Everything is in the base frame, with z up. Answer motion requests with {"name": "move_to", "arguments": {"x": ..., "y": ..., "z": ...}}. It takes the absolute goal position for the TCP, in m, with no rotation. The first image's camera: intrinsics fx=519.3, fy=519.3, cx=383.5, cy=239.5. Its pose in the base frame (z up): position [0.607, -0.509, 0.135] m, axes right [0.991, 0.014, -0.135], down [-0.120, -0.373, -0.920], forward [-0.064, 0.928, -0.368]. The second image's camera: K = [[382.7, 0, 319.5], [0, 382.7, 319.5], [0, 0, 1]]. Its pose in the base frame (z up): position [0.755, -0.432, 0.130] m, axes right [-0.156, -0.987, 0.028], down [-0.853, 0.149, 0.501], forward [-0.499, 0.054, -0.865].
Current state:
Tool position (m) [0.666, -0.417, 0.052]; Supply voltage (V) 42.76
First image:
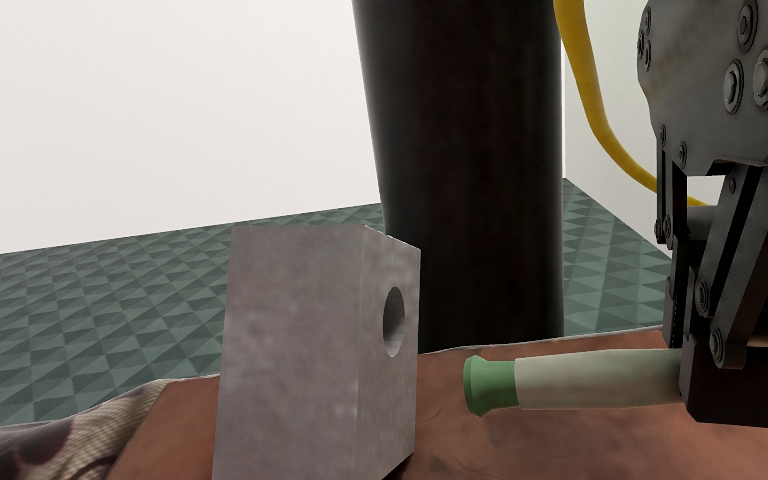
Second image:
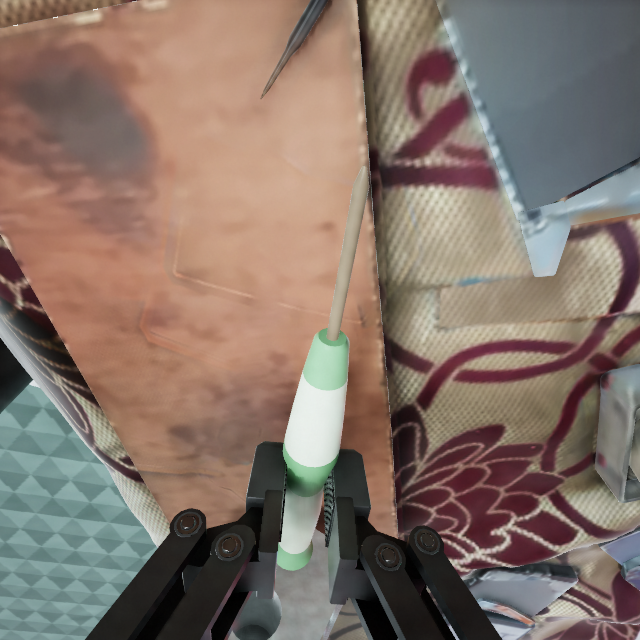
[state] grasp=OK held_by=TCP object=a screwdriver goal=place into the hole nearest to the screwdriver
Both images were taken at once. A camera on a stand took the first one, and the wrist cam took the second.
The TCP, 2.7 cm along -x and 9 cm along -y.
{"name": "move_to", "arguments": {"x": 0.639, "y": -0.507, "z": 0.052}}
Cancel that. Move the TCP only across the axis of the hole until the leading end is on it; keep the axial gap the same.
{"name": "move_to", "arguments": {"x": 0.669, "y": -0.407, "z": 0.063}}
